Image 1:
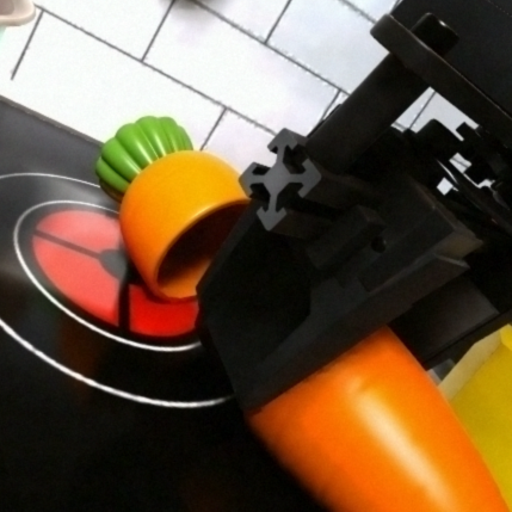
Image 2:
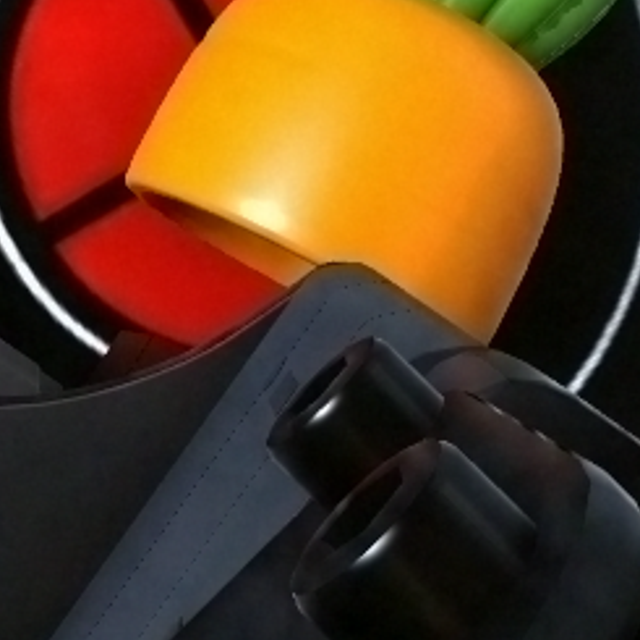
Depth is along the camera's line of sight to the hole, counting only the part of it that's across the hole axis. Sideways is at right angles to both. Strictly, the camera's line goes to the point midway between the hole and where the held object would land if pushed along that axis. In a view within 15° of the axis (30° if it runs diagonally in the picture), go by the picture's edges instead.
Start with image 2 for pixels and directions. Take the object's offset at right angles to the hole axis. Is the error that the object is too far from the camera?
Yes
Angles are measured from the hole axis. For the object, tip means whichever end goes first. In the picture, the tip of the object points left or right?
right
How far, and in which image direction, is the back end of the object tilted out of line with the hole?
5° to the left
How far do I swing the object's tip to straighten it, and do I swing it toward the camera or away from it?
10°, toward the camera
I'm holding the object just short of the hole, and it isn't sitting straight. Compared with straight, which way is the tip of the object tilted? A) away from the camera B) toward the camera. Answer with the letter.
A
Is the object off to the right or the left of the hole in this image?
The right
